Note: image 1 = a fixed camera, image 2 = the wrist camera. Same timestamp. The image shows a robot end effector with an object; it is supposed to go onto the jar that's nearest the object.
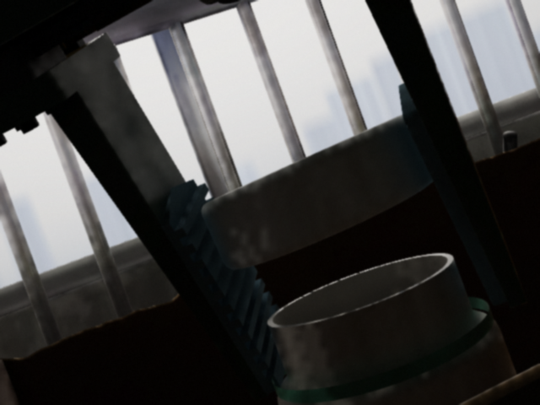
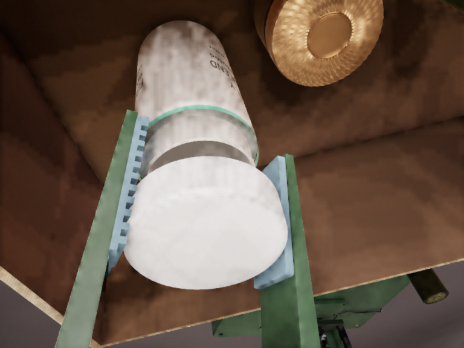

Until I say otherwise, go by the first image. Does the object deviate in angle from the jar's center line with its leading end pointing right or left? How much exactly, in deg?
right, 4°
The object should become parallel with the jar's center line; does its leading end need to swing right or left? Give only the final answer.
left
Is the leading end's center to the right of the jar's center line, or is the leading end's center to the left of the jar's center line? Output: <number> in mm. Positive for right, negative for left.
-0.6
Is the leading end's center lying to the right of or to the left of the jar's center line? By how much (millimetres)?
left, 0.6 mm
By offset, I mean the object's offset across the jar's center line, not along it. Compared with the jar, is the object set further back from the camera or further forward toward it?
Further back
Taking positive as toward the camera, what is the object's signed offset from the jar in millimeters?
-1.8 mm
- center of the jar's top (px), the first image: (358, 288)
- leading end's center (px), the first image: (331, 223)
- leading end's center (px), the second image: (205, 211)
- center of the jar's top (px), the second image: (201, 183)
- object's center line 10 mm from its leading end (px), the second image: (206, 234)
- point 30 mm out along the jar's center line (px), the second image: (211, 250)
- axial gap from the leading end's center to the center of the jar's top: 15.3 mm
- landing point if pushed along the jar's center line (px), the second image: (200, 179)
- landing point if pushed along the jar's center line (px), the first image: (355, 288)
